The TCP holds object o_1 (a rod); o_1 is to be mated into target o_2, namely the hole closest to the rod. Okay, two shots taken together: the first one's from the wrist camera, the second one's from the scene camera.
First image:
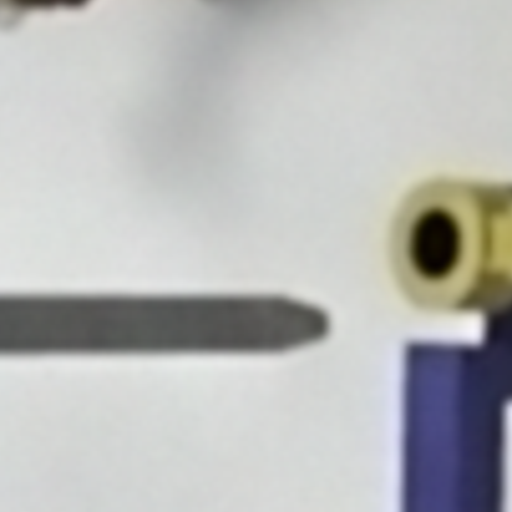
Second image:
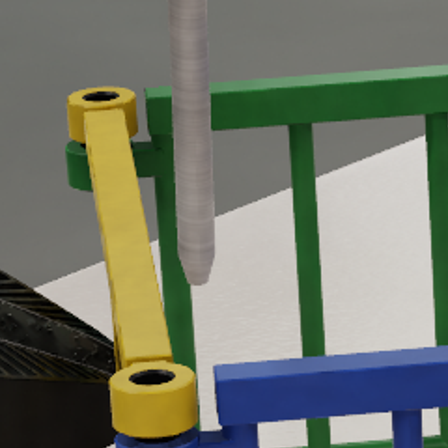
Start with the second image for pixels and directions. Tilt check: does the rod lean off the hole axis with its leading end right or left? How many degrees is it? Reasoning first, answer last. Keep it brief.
Leading end at (197, 280)
30 mm back along its center line: (191, 115)
If it were straight, that would be at (185, 101)
The difference has a component of 4.9 px right
At about 6.35 px/mm, that's 4.9 / 6.35 = 0.8 mm
Its tail end leans asin(0.8 / 30) = 2° that way, so its leading end points left
Answer: 2 deg left
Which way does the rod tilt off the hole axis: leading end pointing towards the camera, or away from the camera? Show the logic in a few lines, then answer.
If it were straight, the rod would be seen about 71° from end-on
It's seen about 60° from end-on
Its tail end leans 71 - 60 = 11° towards the camera, so its leading end points away from the camera
Answer: away
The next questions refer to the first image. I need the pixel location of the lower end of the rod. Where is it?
(321, 324)
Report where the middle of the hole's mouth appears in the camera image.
(434, 244)
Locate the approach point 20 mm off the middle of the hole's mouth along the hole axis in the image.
(294, 237)
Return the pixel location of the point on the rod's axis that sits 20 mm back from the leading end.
(145, 324)
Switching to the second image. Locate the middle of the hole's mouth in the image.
(152, 377)
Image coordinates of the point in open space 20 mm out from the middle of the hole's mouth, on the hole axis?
(143, 260)
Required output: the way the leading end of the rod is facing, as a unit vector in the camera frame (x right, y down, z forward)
[0.01, 0.85, 0.53]
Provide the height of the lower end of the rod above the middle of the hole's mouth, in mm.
15.9
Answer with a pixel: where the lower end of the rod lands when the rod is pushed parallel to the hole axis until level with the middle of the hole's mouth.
(204, 372)
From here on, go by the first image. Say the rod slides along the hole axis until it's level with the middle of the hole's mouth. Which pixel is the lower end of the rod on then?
(432, 326)
